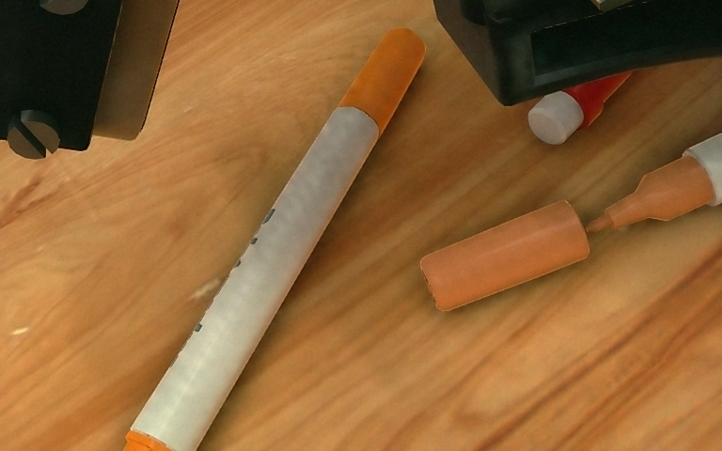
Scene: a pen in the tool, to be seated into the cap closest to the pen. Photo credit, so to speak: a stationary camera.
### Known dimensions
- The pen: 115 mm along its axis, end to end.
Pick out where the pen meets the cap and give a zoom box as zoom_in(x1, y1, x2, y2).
zoom_in(532, 100, 722, 290)
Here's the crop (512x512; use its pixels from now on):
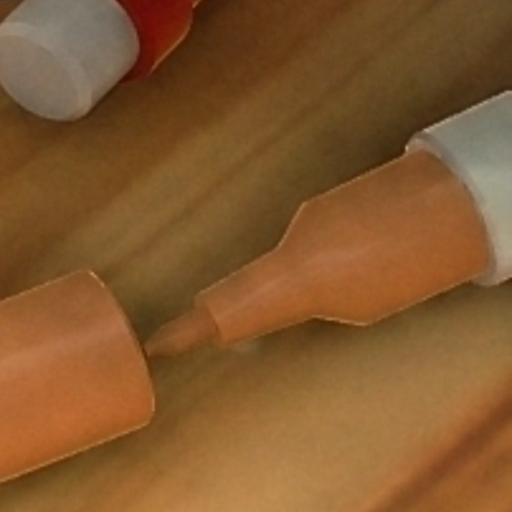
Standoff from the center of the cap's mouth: 2 mm
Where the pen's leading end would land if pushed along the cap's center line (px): (116, 362)
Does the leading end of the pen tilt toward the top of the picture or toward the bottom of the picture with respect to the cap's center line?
Down
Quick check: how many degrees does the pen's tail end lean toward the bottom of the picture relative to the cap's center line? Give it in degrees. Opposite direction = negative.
-3.3
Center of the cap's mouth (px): (116, 346)
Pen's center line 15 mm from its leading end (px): (334, 264)
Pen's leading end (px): (146, 350)
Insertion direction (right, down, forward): [-0.93, 0.37, 0.00]
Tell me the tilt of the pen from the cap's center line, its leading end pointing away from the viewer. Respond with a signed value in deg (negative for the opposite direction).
5.1
